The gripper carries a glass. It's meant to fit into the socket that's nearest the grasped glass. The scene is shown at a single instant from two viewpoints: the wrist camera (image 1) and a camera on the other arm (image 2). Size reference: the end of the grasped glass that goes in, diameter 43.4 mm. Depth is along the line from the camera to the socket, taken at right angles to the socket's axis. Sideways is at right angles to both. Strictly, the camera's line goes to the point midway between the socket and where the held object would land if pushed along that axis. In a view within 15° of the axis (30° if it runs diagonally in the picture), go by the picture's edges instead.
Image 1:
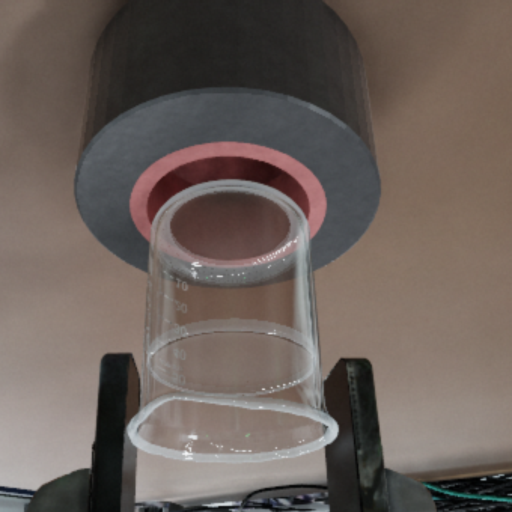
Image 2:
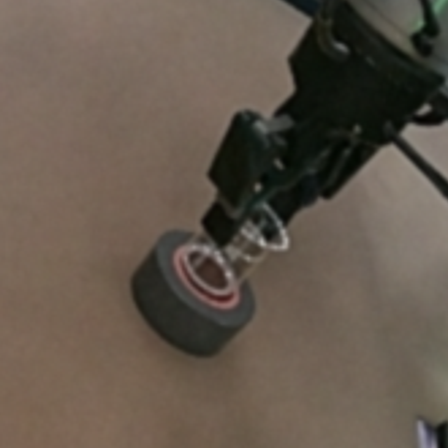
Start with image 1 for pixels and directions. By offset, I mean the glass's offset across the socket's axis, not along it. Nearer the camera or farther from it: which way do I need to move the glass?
Nearer the camera.
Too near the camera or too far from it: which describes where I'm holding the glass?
Too far from it.
